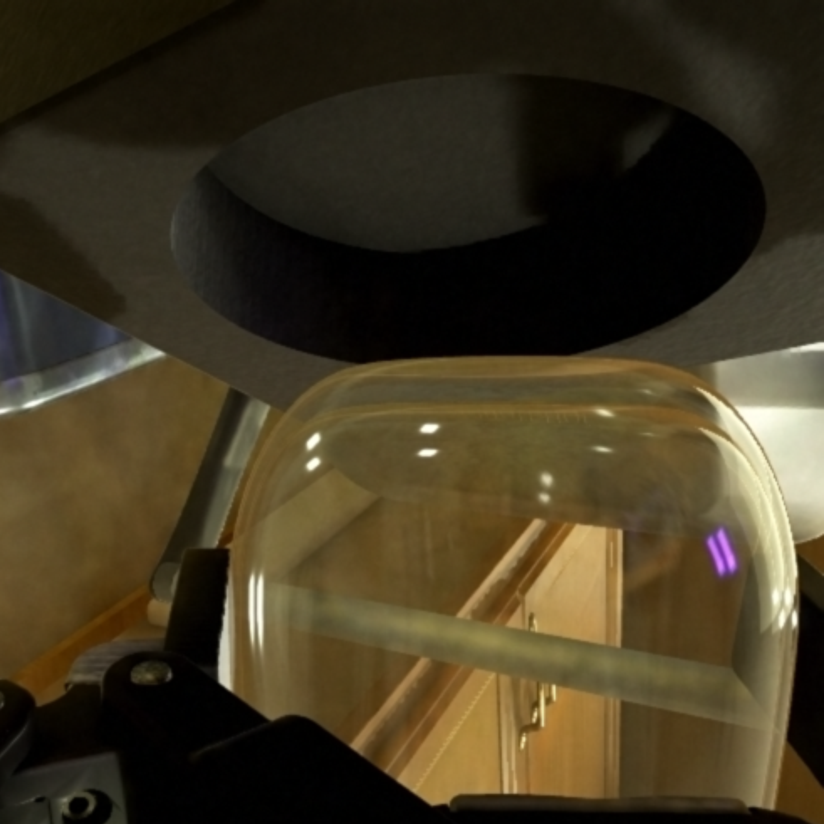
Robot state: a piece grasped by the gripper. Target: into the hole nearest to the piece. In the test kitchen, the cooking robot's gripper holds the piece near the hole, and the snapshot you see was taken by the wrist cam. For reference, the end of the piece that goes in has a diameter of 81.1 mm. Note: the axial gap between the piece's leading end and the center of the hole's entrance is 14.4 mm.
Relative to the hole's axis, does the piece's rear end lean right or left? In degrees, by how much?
Left, 2°

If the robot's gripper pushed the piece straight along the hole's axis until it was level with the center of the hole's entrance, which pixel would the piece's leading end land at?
[503, 279]

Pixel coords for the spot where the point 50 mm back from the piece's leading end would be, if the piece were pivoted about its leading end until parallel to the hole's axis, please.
[506, 699]

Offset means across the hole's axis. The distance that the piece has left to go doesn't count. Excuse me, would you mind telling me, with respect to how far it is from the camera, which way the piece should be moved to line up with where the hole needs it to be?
Nearer the camera

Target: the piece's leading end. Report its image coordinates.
[503, 366]

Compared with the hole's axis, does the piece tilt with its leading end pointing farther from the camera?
No

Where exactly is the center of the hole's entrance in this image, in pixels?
[454, 262]

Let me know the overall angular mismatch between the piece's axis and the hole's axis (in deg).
18°
